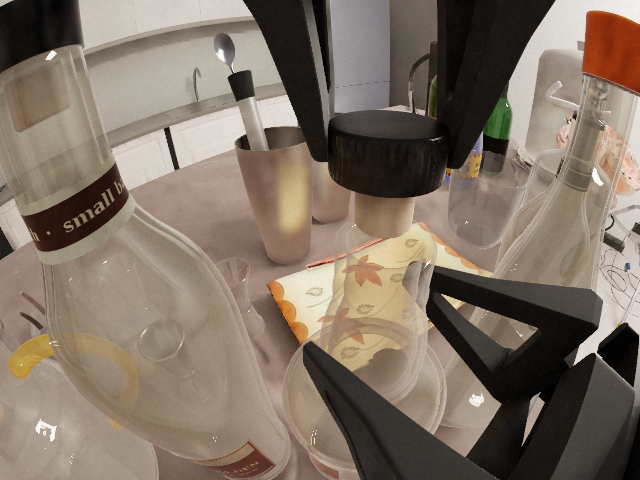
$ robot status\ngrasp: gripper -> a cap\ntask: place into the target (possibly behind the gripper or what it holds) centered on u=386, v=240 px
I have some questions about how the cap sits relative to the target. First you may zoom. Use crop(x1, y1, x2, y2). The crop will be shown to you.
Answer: crop(280, 120, 550, 390)
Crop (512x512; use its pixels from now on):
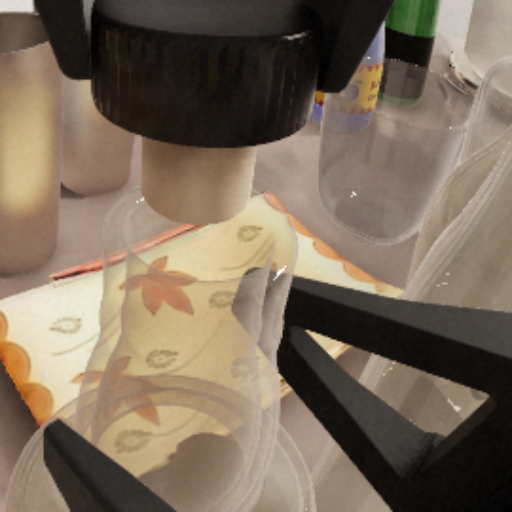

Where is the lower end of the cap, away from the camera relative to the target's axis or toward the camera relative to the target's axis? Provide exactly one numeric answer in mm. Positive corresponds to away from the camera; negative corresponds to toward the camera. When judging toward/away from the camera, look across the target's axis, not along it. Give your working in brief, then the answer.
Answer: Lower end at (195, 195), target at (201, 227)
Gap along the axis ≈ 6.9 mm
Pushed straight in, it lands at (191, 234)
Its miss has a component of 7.8 px toward the camera
Scale that way ≈ 4.08 px/mm
Offset = 7.8 / 4.08 = 1.9 mm
=> -1.9

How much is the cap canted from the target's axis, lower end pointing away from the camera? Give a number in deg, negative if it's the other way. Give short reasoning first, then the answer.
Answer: Lower end at (195, 195)
20 mm back along its center line: (204, 60)
If it were straight, that would be at (204, 61)
The difference has a component of 0.6 px away from the camera
At about 2.79 px/mm, that's 0.6 / 2.79 = 0.2 mm
Its top leans asin(0.2 / 20) = 1° that way, so its lower end points toward the camera
=> -1

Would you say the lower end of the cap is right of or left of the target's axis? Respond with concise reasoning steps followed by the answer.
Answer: Lower end at (195, 195), target at (201, 227)
Gap along the axis ≈ 6.9 mm
Pushed straight in, it lands at (191, 234)
Its miss has a component of 9.2 px left
Scale that way ≈ 6.67 px/mm
Offset = 9.2 / 6.67 = 1.4 mm
=> Left

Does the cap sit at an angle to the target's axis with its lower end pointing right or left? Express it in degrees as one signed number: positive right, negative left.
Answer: 0

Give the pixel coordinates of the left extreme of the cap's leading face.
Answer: (141, 190)

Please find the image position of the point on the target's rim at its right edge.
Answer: (276, 235)

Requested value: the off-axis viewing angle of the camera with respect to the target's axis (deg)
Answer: 53°

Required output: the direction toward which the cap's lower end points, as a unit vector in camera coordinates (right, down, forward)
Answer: [0.05, 0.80, 0.60]
